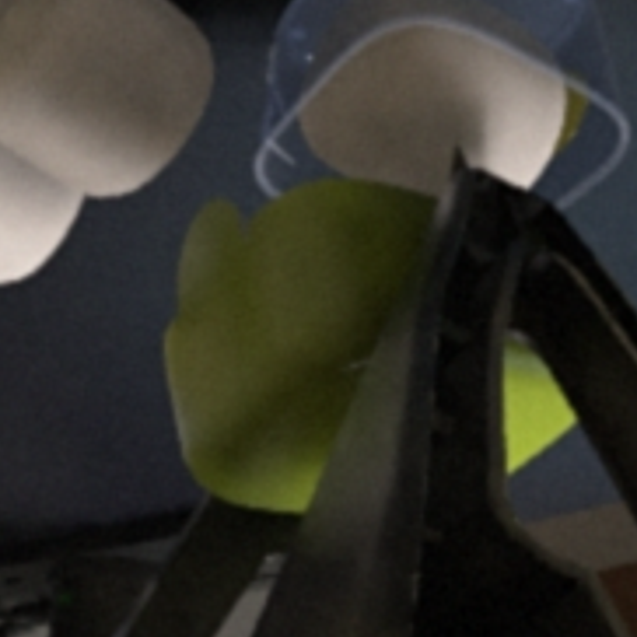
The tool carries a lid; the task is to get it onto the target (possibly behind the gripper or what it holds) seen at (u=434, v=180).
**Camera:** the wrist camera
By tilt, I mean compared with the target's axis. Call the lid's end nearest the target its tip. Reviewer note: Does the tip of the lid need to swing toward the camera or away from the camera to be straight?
The tip needs to swing 2.9° toward the camera.
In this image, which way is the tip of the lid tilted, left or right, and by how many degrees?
Left, 11.7 degrees
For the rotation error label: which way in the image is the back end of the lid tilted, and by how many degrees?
Right, 11.7°
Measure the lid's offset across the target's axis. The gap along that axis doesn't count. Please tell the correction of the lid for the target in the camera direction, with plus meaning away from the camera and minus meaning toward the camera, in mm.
+3 mm
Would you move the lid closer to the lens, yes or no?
No
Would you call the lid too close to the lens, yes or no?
Yes
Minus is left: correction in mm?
11 mm
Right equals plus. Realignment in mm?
11 mm
